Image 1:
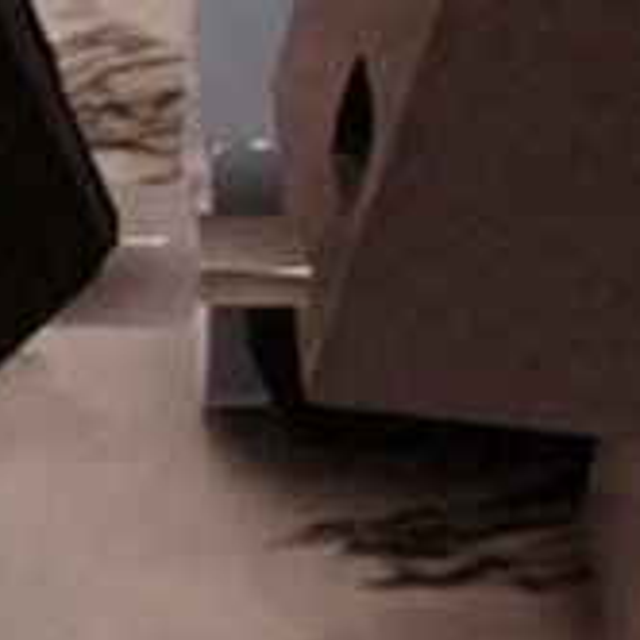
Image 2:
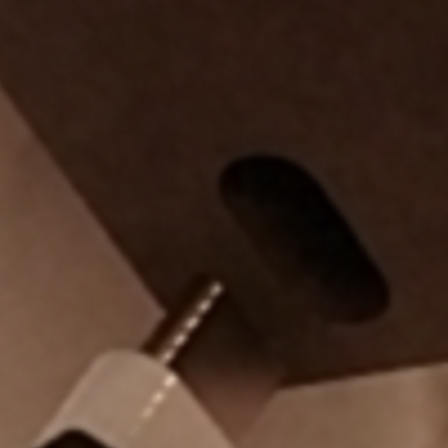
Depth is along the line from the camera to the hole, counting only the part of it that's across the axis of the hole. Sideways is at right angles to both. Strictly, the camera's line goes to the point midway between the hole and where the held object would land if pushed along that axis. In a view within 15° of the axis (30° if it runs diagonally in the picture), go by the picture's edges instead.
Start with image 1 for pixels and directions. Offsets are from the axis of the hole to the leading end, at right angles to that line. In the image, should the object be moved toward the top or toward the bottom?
Top
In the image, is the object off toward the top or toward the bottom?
Bottom
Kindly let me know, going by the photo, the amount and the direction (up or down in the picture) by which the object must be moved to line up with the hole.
Up, 7.6 mm
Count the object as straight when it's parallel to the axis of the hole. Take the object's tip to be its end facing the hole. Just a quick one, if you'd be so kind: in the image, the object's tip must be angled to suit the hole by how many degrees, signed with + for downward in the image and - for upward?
+5°
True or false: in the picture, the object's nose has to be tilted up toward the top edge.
False
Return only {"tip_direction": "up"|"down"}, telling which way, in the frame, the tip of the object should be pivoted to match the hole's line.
{"tip_direction": "down"}
